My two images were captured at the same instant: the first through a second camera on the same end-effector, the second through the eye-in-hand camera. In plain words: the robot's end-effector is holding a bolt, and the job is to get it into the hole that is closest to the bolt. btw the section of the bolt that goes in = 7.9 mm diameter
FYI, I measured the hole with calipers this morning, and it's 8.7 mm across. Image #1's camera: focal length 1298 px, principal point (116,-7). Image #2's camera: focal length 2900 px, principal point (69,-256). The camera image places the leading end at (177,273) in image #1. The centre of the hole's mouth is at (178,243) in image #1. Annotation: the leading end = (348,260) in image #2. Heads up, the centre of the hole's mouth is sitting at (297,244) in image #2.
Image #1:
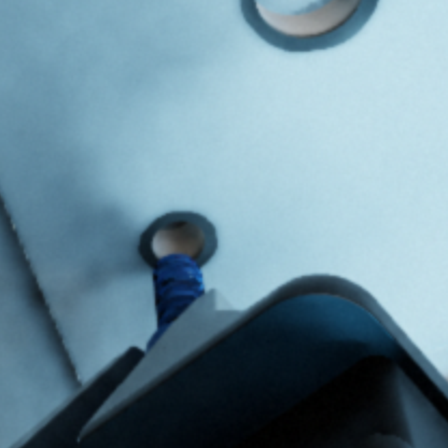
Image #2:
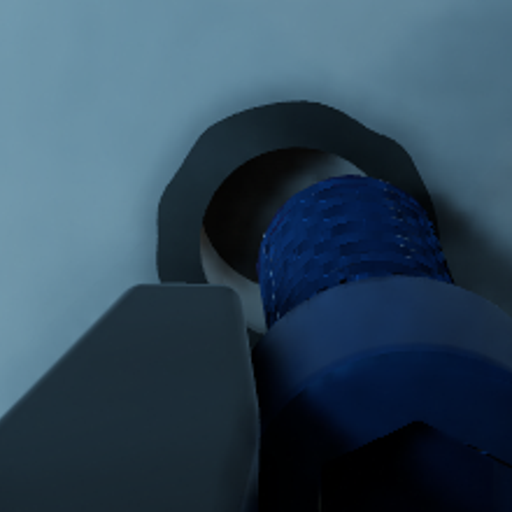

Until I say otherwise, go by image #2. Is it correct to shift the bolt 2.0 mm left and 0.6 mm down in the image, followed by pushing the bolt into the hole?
Not yet. Tilt the bolt's back end 5.6° up in the image, pivoting on its leading end. Then make that move, and slide it straight in.
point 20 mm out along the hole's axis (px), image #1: (199,322)
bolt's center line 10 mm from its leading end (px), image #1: (181,311)
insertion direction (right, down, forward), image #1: [-0.11, -0.42, 0.90]
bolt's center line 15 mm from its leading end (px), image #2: (380,386)
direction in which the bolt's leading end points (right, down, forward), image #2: [0.01, -0.14, 0.99]
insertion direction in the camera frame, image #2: [0.05, -0.05, 1.00]
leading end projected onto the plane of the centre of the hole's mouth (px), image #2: (342,231)
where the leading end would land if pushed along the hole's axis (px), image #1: (171,252)

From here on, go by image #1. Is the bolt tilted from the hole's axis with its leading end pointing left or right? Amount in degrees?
right, 4.2°

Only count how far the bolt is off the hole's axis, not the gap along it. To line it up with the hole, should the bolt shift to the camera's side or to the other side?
the camera's side

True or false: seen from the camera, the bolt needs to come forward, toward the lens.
True
